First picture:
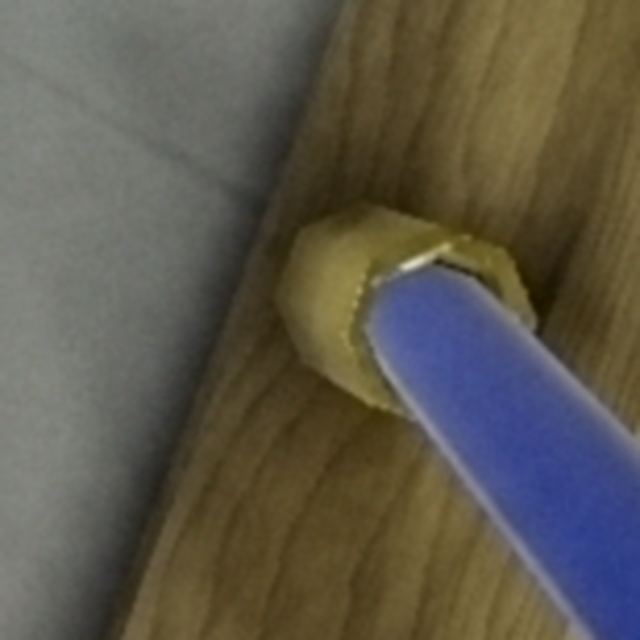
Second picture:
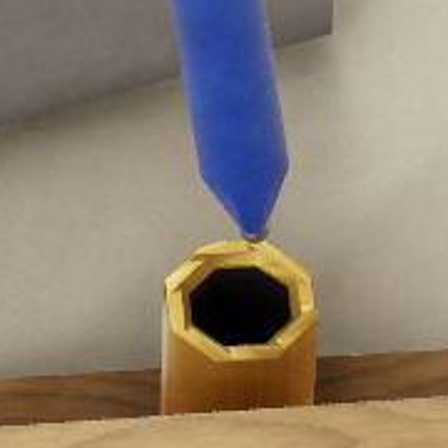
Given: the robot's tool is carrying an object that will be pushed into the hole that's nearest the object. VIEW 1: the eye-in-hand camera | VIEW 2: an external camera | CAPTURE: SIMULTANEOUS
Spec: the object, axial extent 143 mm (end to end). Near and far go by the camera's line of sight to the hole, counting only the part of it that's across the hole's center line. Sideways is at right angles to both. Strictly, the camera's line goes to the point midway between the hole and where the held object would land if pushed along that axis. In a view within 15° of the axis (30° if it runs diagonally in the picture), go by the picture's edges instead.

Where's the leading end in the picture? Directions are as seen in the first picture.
(393,284)
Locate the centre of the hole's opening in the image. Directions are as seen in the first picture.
(440,327)
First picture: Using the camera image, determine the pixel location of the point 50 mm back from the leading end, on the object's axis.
(529,440)
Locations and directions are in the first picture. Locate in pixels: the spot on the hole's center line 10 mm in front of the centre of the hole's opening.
(472,343)
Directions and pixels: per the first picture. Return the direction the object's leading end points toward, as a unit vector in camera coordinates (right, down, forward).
[-0.26, -0.12, 0.96]
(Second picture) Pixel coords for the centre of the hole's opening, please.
(240,299)
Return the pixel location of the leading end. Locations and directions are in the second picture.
(256,237)
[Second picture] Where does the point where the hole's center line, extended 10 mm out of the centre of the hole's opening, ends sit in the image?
(242,247)
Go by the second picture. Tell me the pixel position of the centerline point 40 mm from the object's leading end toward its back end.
(220,15)
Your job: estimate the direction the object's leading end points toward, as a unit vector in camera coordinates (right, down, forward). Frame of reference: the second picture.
[0.12, 0.61, 0.78]
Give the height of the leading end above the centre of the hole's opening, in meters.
0.0030 m
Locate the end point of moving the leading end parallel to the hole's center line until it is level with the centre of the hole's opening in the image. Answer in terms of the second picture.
(255,253)
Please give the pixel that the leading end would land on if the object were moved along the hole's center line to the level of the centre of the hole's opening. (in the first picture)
(385,280)
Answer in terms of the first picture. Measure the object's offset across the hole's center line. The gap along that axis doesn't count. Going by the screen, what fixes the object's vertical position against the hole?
Bring it lower
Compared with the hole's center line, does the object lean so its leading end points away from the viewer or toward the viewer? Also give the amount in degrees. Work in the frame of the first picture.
0°
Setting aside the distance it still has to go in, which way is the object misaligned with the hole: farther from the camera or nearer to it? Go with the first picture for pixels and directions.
Nearer
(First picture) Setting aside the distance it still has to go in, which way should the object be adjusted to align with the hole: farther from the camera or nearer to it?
Farther
